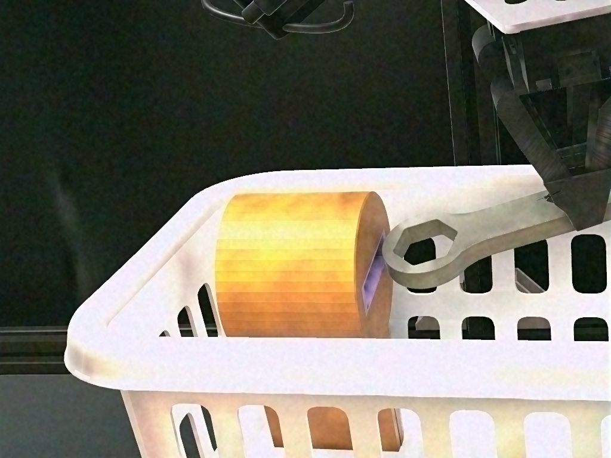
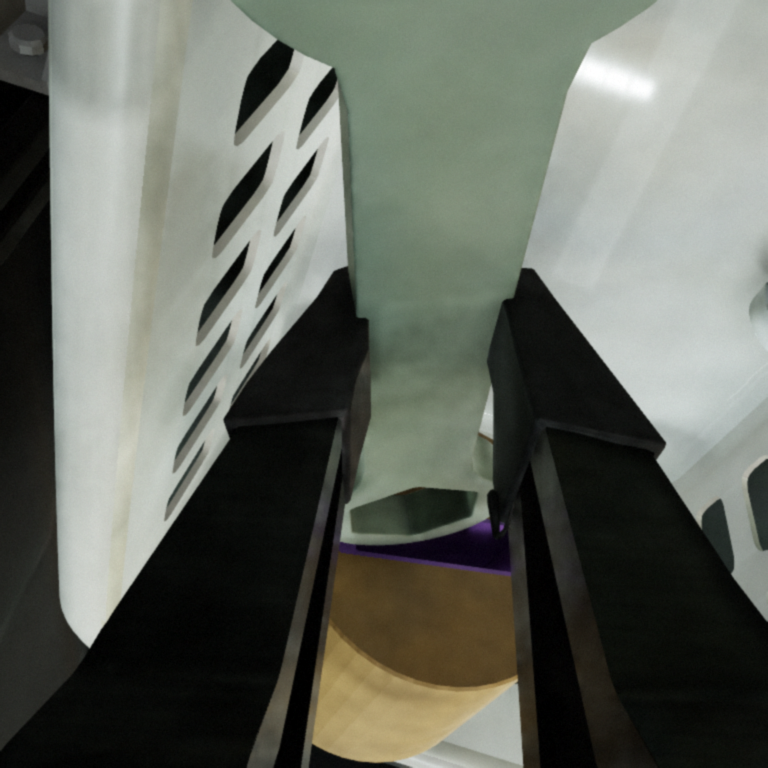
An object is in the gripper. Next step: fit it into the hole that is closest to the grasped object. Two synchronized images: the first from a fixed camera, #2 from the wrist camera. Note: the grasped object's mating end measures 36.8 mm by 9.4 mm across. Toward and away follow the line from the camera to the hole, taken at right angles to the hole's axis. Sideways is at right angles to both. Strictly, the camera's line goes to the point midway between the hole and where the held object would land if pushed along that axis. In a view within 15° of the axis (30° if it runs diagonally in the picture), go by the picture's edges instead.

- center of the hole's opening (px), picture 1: (375, 271)
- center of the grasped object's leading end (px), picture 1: (385, 262)
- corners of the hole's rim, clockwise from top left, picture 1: (382, 234), (386, 257), (367, 309), (363, 286)
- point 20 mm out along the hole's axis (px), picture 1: (423, 271)
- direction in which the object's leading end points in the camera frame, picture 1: [-0.95, 0.28, 0.13]
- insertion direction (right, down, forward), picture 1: [-0.96, 0.01, 0.29]
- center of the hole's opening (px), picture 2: (441, 538)
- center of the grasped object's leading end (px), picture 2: (405, 522)
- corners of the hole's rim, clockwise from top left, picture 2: (357, 503), (520, 528), (525, 574), (355, 550)
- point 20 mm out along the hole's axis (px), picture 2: (475, 494)
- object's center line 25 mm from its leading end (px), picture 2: (410, 479)
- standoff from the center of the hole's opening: 2.1 mm
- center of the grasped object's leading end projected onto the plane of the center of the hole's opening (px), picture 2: (402, 526)
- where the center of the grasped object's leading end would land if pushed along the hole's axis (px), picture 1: (380, 262)

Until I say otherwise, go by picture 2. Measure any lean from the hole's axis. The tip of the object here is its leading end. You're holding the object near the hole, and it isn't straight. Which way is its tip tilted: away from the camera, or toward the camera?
away

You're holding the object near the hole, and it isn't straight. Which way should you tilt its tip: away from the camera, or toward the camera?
toward

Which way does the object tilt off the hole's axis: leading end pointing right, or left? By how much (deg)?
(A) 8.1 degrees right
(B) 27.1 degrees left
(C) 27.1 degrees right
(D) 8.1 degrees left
A

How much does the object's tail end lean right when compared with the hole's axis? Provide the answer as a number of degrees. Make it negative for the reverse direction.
-8.1

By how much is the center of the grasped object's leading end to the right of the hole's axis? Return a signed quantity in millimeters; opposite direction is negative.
-8.4

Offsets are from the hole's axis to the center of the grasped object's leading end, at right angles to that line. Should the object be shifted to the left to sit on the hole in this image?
No

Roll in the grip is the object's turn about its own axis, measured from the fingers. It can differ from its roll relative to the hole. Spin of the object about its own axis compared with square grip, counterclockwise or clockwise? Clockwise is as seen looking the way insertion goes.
counterclockwise

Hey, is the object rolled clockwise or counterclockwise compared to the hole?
counterclockwise

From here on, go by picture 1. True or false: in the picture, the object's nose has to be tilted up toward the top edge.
True

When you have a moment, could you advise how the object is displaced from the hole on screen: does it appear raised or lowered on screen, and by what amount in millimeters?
Raised, 3.7 mm

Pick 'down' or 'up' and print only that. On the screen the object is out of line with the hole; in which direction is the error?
up
